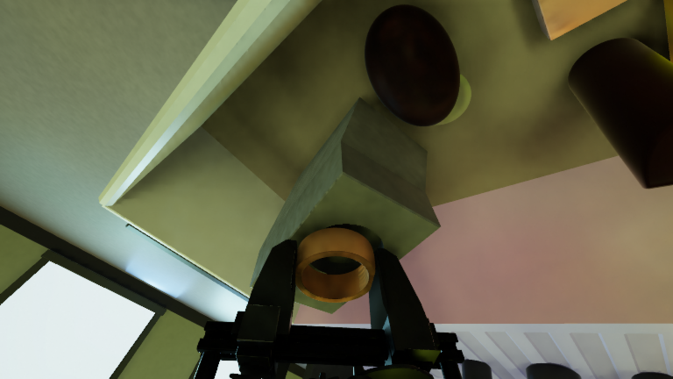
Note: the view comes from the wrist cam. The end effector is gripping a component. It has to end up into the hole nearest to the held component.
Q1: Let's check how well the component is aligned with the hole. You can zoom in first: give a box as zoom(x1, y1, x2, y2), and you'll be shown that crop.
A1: zoom(280, 180, 440, 340)
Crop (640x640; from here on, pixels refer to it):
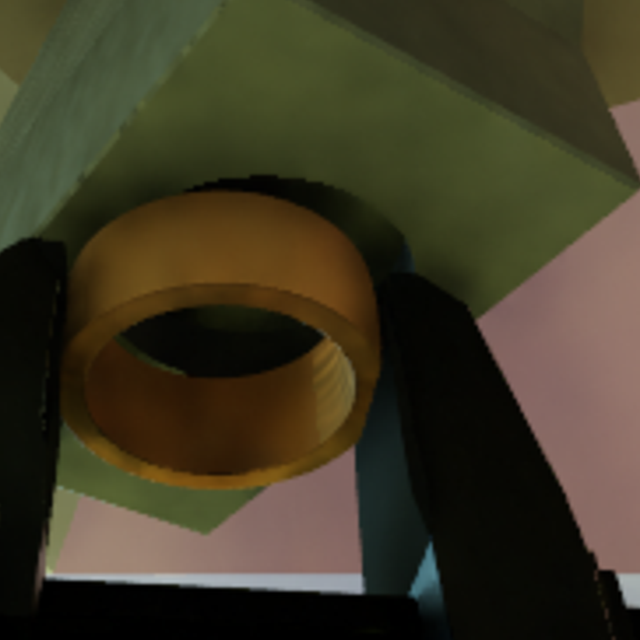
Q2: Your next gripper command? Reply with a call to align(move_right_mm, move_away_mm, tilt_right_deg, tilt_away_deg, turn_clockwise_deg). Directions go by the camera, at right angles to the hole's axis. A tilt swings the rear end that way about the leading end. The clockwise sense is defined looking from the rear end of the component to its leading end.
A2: align(5.1, 0.2, 0, 2, 0)
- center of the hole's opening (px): (257, 288)
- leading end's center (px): (219, 300)
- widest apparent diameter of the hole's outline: 315 px
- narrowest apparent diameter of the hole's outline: 206 px
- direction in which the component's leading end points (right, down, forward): [-0.01, -0.58, 0.82]
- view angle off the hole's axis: 50°
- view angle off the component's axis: 49°
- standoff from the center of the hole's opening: 1.9 mm
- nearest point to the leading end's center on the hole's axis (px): (258, 300)
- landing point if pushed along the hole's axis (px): (219, 288)
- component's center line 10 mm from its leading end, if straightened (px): (220, 364)
